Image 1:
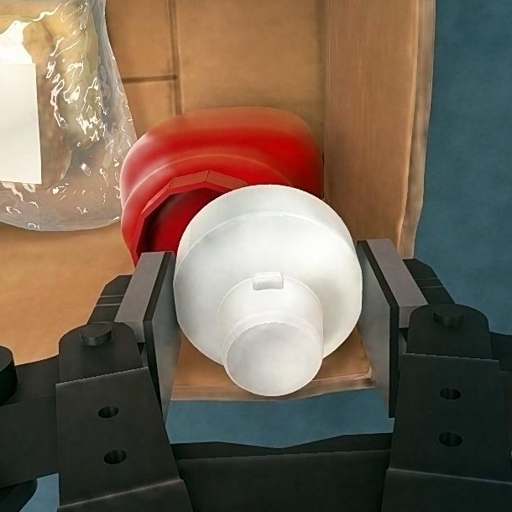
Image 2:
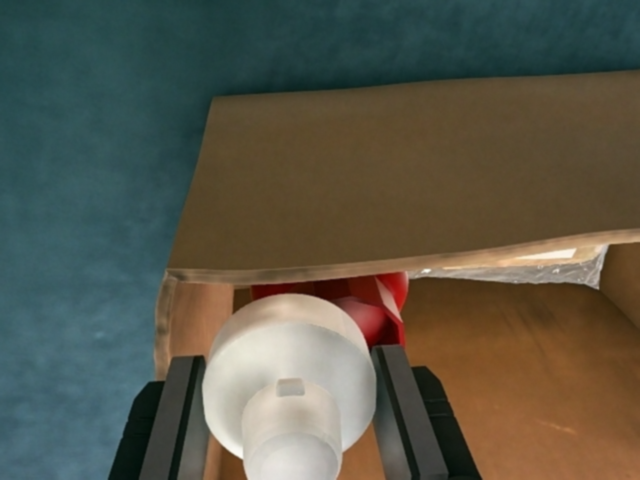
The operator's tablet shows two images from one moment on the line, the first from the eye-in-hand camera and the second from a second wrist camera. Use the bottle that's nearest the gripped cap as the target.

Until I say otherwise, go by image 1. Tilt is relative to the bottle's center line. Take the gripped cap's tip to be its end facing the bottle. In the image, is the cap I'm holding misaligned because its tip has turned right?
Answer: No
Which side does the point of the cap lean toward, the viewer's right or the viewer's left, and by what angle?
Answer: The viewer's left, 4°
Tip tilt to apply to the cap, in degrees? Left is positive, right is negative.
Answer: -4°
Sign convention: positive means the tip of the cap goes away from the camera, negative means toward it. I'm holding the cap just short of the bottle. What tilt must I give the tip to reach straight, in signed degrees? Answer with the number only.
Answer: 11
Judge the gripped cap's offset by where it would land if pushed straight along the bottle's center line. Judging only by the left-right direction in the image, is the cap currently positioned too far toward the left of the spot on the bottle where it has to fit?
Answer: No
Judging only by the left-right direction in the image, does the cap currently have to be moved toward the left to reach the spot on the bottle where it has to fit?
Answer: Yes
